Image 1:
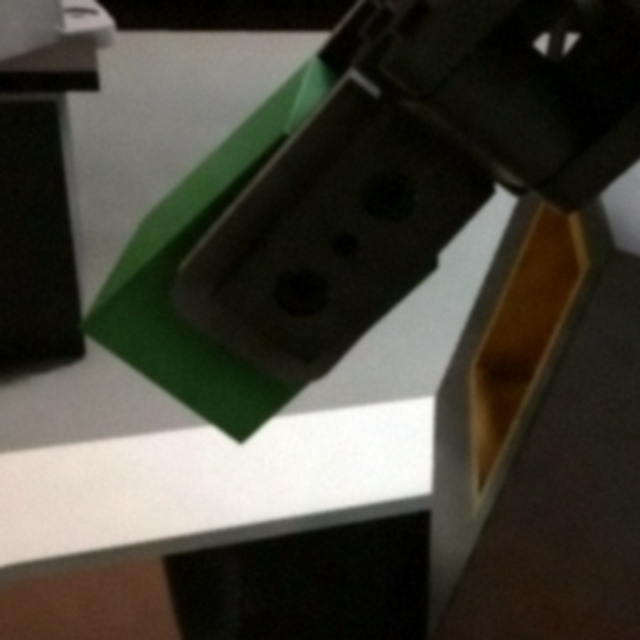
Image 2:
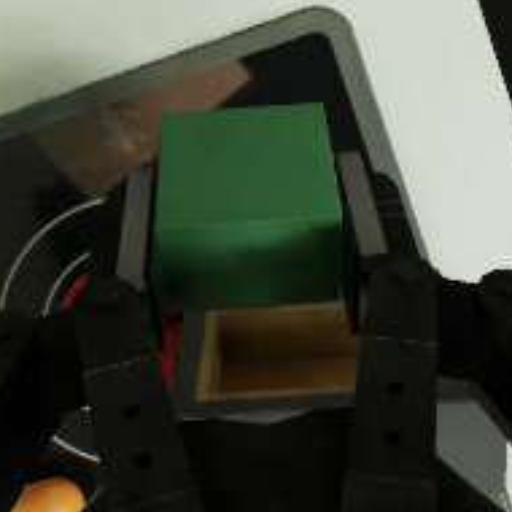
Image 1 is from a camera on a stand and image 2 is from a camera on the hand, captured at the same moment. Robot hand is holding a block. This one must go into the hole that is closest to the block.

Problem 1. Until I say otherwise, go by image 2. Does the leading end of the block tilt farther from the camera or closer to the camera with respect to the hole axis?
farther
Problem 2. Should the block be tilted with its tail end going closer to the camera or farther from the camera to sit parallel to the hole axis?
farther
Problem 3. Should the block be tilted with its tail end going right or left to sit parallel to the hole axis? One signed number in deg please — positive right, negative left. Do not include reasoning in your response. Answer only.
0
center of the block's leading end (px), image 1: (348, 298)
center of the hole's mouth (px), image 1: (520, 325)
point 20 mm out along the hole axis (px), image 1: (400, 288)
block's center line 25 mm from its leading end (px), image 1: (210, 185)
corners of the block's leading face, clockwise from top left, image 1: (275, 323), (440, 171), (440, 268), (241, 447)
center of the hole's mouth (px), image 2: (293, 345)
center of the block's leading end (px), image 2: (251, 244)
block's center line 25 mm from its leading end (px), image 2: (245, 163)
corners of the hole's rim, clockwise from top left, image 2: (216, 314), (363, 306), (386, 383), (207, 393)
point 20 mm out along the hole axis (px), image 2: (289, 271)
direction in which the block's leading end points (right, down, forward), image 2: [0.04, 0.70, 0.72]
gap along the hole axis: 0.0275 m
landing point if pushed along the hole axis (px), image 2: (258, 347)
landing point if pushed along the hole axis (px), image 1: (523, 351)
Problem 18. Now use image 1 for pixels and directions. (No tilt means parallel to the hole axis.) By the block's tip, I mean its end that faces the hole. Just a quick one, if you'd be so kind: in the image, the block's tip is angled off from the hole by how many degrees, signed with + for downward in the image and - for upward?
+22°
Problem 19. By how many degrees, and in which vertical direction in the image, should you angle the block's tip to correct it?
22° up
